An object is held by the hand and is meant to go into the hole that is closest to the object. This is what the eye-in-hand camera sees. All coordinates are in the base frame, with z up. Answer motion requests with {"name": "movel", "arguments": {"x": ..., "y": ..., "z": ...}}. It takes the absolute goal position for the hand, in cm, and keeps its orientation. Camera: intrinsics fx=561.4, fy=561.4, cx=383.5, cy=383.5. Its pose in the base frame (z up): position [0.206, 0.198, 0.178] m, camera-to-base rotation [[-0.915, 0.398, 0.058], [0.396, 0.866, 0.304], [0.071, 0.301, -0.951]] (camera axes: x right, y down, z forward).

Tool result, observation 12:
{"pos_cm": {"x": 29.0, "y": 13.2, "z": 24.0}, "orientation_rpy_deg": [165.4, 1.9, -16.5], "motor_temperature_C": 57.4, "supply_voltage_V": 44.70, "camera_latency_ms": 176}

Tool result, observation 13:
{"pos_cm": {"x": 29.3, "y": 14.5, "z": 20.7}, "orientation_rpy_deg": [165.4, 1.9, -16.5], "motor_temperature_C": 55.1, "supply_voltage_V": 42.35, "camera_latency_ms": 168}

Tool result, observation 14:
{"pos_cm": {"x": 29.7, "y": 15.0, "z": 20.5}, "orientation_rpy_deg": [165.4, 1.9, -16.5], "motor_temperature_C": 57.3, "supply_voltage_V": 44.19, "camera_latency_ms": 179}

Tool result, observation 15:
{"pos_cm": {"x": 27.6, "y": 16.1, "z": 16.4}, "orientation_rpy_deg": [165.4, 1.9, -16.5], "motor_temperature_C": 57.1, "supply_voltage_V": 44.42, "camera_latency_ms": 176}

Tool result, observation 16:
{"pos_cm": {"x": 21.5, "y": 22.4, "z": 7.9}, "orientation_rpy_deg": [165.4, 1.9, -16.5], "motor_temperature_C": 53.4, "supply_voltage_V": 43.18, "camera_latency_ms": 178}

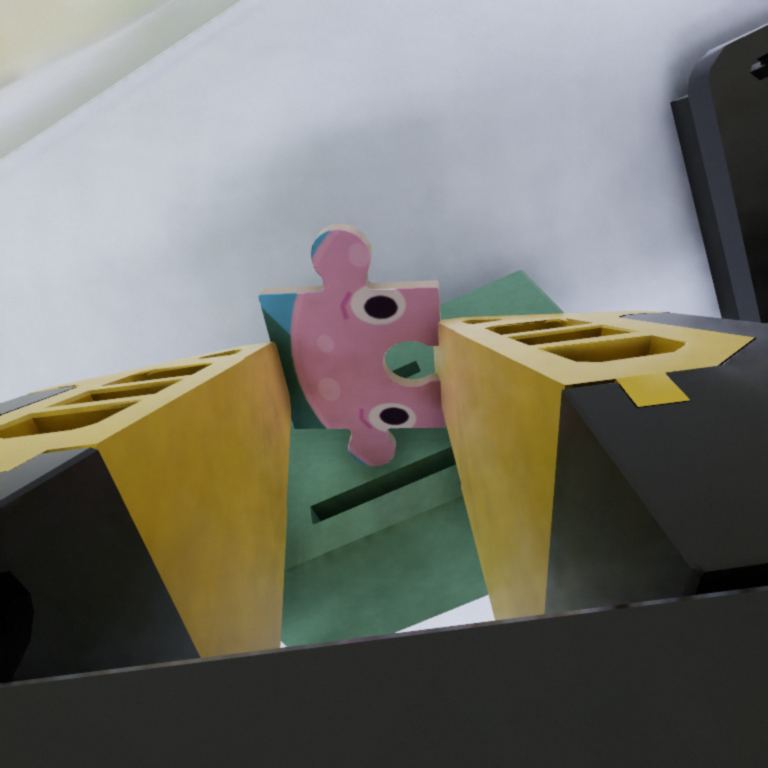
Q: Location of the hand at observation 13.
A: {"x": 29.3, "y": 14.5, "z": 20.7}
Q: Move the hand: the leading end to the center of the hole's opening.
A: {"name": "movel", "arguments": {"x": 21.5, "y": 22.8, "z": 8.2}}
